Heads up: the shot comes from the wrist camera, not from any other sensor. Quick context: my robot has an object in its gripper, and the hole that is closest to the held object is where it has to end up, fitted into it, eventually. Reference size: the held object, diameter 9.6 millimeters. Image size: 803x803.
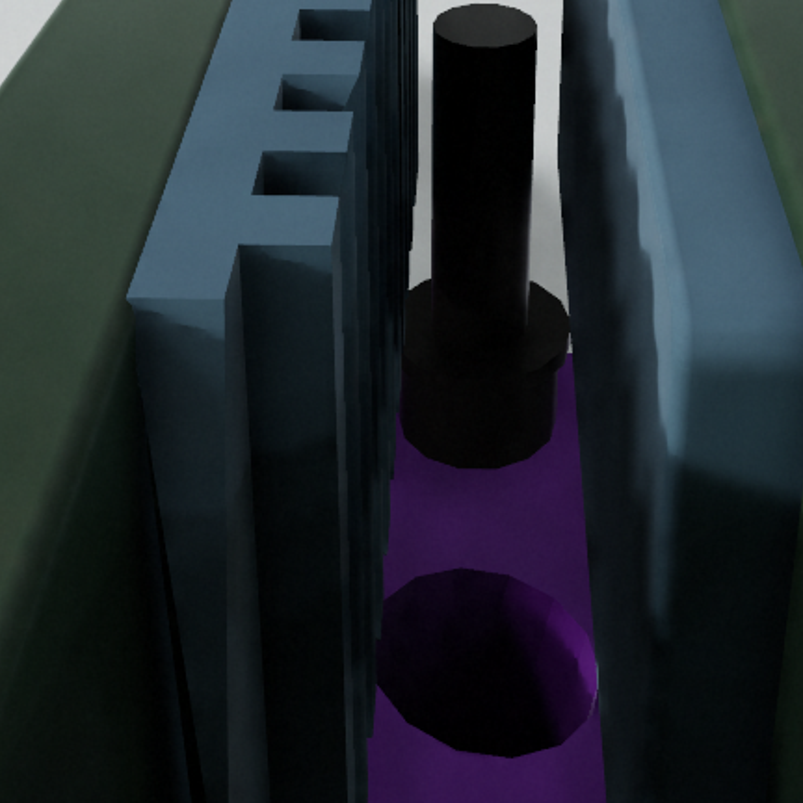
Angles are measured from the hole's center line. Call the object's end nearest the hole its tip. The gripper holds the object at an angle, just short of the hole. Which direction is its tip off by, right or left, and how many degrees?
Right, 10 degrees
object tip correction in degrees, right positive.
-10
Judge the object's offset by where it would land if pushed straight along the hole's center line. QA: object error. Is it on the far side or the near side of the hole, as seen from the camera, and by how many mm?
Far side, 2 mm
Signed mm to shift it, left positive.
-4 mm
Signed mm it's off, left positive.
4 mm
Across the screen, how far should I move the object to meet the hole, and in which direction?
4 mm to the right
